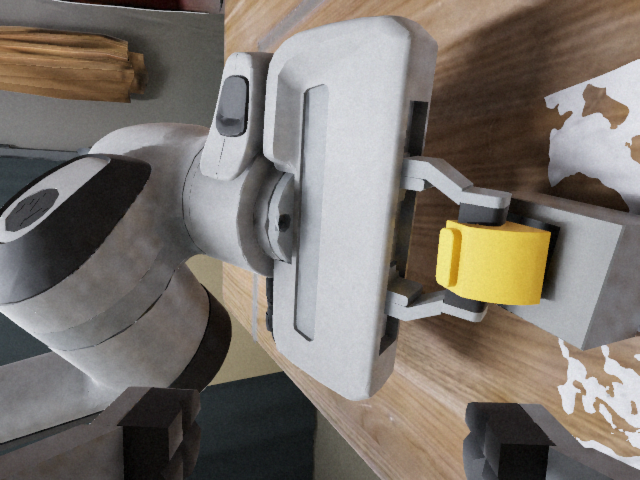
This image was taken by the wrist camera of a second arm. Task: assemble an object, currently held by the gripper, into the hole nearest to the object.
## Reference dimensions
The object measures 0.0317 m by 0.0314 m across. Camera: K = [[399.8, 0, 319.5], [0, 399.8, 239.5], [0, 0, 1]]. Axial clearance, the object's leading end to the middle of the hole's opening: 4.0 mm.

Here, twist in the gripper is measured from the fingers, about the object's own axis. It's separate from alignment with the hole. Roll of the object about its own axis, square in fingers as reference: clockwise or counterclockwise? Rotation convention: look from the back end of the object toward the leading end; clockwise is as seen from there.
counterclockwise
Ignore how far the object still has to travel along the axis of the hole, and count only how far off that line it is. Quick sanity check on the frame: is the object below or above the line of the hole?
Below
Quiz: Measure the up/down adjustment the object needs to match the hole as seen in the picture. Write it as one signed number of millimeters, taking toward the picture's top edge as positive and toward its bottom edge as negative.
+3 mm
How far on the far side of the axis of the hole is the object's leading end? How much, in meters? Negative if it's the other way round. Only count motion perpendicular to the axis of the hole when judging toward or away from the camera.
-0.003
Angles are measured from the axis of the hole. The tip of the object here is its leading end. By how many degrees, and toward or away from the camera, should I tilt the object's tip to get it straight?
12 degrees, away from the camera.
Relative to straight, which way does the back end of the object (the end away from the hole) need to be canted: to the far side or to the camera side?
Camera side
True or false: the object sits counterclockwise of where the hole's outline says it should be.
True.
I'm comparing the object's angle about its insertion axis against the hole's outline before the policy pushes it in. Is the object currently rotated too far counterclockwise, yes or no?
Yes.
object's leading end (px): (518, 258)
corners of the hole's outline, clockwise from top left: (496, 208), (560, 227), (539, 298), (481, 271)
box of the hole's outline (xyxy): [481, 208, 560, 298]
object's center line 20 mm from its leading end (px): (480, 261)
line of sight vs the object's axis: 48°
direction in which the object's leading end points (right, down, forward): [0.96, -0.03, 0.27]
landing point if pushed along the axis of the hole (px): (523, 258)
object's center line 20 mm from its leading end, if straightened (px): (487, 261)
